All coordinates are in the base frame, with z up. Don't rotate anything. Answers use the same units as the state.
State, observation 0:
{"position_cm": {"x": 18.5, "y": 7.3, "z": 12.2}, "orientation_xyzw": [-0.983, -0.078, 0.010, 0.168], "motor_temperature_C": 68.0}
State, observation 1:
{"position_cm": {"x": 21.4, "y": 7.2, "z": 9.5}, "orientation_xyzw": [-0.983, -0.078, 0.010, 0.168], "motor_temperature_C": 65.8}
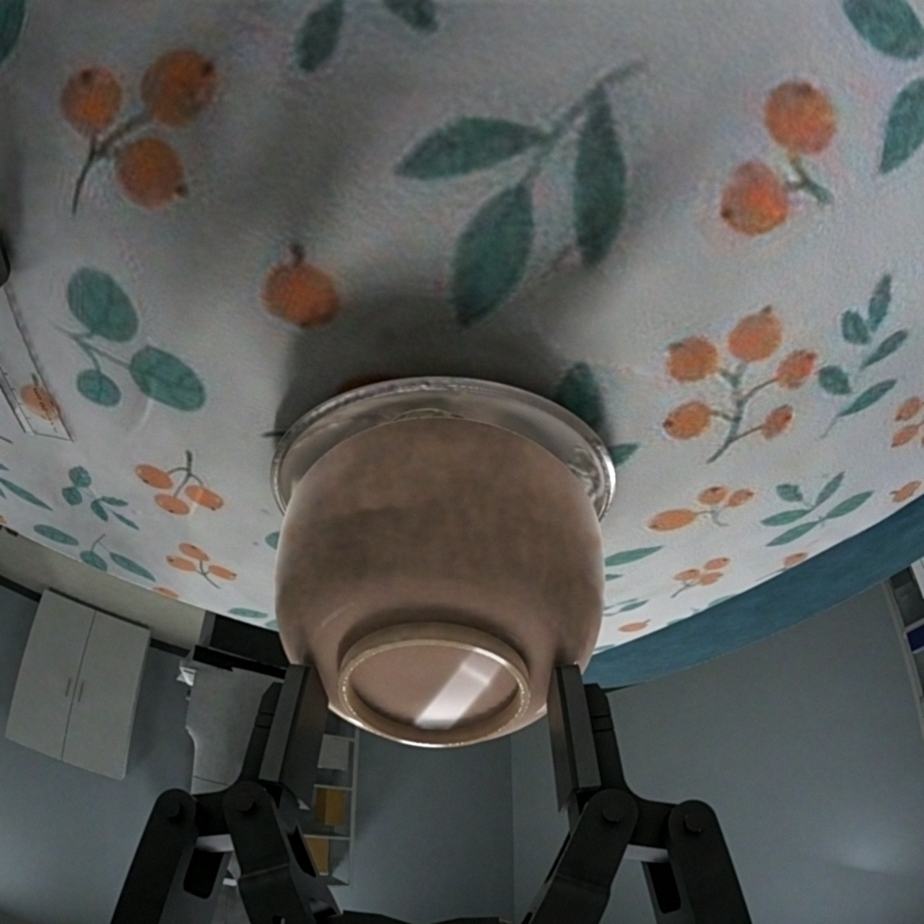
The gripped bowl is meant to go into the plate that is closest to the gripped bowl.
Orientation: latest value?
[-0.983, -0.078, 0.010, 0.168]
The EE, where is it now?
{"x": 21.4, "y": 7.2, "z": 9.5}
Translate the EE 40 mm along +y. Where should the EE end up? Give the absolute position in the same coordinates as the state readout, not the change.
{"x": 21.4, "y": 11.2, "z": 9.5}
